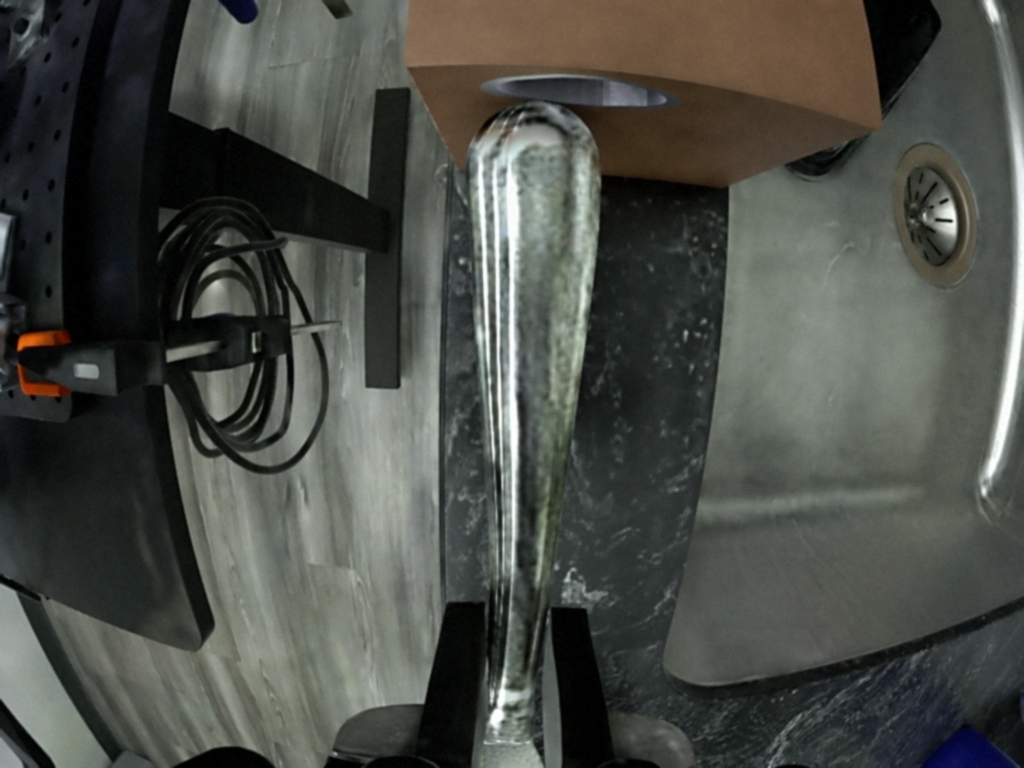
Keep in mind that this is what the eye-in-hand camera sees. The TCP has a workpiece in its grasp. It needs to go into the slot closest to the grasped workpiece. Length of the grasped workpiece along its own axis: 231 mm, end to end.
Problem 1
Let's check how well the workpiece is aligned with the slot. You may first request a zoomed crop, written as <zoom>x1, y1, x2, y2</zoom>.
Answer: <zoom>240, 50, 840, 650</zoom>
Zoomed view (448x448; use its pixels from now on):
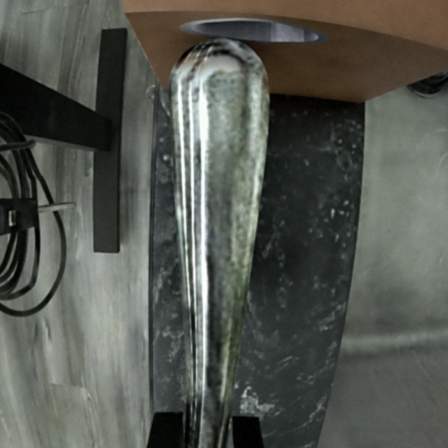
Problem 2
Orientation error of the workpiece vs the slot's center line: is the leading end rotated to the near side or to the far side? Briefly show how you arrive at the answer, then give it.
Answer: If it were straight, the workpiece would be seen about 69° from end-on
It's seen about 64° from end-on
Its back end leans 69 - 64 = 5° to the near side, so its leading end points to the far side
Final answer: Far side
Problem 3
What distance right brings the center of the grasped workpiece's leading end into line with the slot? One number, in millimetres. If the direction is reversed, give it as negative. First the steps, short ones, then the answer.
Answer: Leading end at [222, 39], slot at [256, 31]
Gap along the axis ≈ 0.7 mm
Pushed straight in, it lands at [222, 37]
Its miss has a component of 33.9 px left
Scale that way ≈ 4.52 px/mm
Offset = 33.9 / 4.52 = 7.5 mm
Final answer: +7.5
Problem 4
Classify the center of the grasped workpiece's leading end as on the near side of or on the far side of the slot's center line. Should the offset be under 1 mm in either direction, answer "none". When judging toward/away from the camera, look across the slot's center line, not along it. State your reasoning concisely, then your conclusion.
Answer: Leading end at [222, 39], slot at [256, 31]
Gap along the axis ≈ 0.7 mm
Pushed straight in, it lands at [222, 37]
Its miss has a component of 6.6 px to the far side
Scale that way ≈ 1.59 px/mm
Offset = 6.6 / 1.59 = 4.2 mm
Final answer: Far side
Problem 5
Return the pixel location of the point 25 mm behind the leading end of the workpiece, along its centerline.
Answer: [219, 144]
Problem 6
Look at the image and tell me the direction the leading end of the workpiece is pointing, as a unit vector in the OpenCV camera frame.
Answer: [0.04, -0.99, -0.12]
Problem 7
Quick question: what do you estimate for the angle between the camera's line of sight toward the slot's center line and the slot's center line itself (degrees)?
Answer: 68
